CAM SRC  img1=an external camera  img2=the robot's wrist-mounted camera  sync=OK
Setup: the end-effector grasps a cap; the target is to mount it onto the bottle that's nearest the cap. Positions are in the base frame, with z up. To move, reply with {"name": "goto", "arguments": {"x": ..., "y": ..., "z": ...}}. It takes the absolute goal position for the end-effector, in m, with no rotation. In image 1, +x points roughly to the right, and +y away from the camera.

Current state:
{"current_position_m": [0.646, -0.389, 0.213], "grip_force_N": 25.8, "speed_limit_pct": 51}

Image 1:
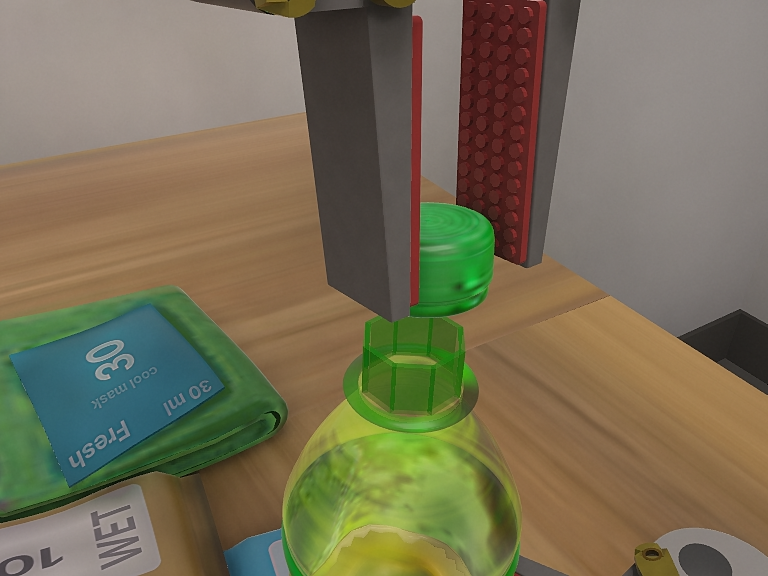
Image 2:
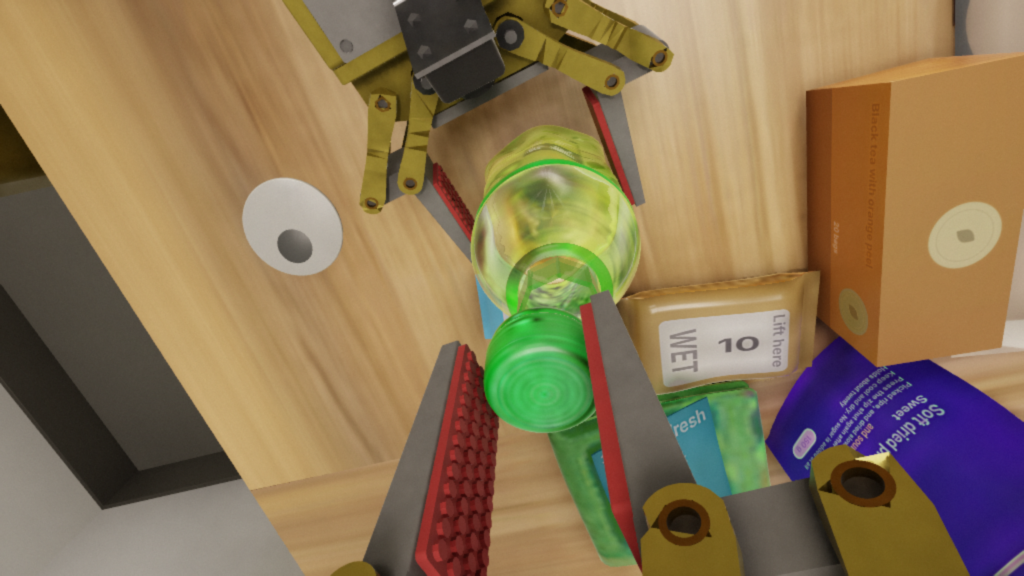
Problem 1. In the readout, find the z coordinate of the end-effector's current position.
0.213
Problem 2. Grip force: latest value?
25.8 N
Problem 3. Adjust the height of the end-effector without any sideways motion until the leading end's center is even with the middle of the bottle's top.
{"name": "goto", "arguments": {"x": 0.646, "y": -0.389, "z": 0.206}}
